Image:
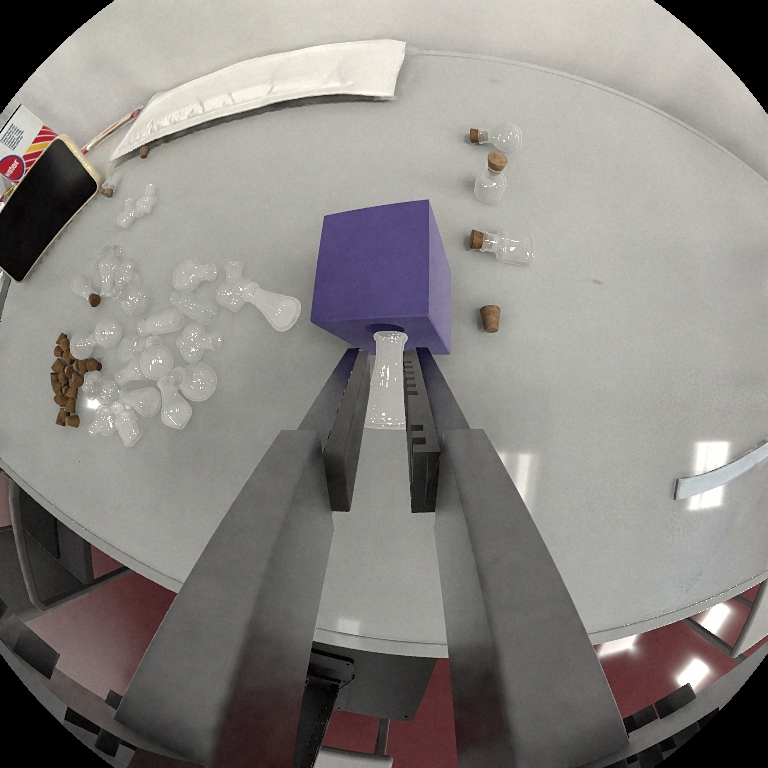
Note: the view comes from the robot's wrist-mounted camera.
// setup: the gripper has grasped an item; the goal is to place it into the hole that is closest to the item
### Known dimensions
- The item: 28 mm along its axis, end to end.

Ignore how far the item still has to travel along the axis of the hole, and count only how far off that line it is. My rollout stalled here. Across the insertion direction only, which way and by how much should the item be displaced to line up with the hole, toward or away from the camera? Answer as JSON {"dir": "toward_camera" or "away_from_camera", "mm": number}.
{"dir": "toward_camera", "mm": 4.0}
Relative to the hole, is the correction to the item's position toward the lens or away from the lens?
Toward the lens
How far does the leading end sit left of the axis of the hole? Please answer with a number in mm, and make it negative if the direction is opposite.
-2.2
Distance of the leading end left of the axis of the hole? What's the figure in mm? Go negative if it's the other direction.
-2.2
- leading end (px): (390, 334)
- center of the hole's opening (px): (383, 329)
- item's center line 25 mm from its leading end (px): (386, 417)
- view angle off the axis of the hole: 75 degrees
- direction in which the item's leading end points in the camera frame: [0.05, -0.99, 0.10]
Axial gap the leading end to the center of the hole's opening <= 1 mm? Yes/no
yes
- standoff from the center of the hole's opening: 0.3 mm
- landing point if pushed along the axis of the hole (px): (390, 333)
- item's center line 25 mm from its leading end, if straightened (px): (386, 417)
